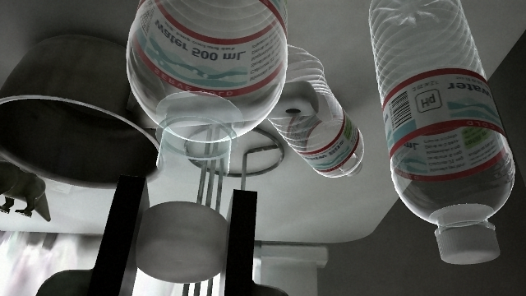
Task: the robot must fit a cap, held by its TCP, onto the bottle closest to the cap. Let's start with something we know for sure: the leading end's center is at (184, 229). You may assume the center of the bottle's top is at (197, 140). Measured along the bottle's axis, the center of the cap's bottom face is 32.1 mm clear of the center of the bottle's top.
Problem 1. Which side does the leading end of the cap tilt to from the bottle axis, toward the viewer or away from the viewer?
Away
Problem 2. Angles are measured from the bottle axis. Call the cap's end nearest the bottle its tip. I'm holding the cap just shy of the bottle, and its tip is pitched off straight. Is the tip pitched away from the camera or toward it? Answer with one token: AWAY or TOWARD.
AWAY
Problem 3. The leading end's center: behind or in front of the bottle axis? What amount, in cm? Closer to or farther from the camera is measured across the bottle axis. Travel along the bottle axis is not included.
0.00 cm
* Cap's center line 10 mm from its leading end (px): (180, 258)
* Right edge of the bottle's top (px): (237, 146)
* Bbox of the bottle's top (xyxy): [156, 116, 237, 161]
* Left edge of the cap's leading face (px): (138, 224)
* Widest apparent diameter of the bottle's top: 82 px
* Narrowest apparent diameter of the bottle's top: 42 px
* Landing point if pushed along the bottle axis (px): (197, 140)
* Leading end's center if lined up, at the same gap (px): (184, 229)
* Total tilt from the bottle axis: 15°
